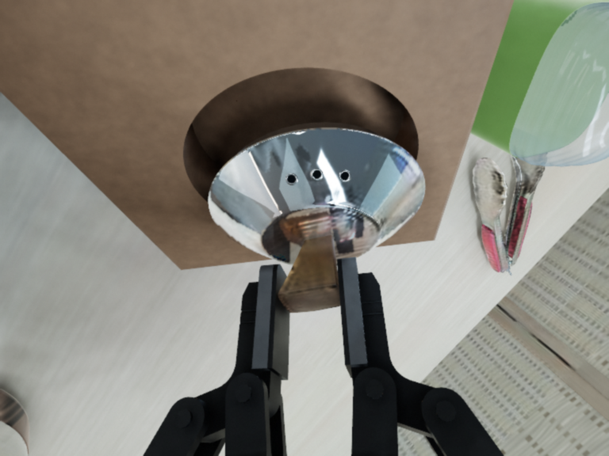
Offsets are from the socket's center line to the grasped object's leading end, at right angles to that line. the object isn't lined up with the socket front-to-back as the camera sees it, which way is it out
back, away from the camera

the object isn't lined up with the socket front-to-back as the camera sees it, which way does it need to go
forward, toward the camera

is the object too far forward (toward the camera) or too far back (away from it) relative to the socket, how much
too far back, 12.5 mm

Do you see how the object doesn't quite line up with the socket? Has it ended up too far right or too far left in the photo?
It's ended up too far right.

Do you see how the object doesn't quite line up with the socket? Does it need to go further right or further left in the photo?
It needs to go further left.
